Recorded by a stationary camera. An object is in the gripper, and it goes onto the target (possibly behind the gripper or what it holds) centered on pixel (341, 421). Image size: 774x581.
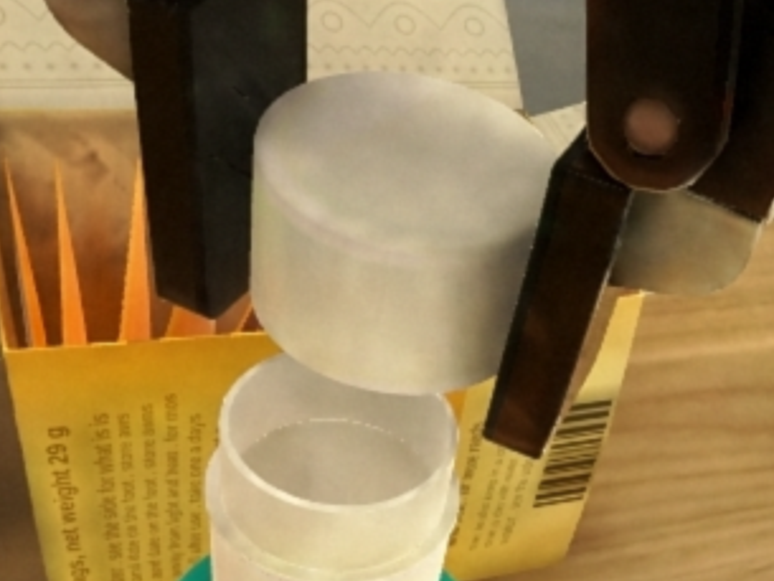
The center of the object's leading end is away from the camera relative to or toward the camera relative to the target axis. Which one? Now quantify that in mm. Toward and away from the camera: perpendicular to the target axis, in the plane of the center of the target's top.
away, 1.6 mm
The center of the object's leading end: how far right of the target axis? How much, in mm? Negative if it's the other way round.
5.1
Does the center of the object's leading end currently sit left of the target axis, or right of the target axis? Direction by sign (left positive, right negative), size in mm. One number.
-5.1
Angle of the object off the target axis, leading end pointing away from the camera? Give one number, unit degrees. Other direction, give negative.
0.9
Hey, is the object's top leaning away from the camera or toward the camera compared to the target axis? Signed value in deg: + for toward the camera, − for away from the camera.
0.9
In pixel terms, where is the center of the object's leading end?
(397, 297)
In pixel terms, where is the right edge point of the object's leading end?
(535, 317)
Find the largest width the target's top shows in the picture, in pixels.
240 px
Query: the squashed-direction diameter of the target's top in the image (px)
163 px
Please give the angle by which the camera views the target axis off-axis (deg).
45.5 deg
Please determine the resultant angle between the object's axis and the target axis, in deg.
1.0 deg
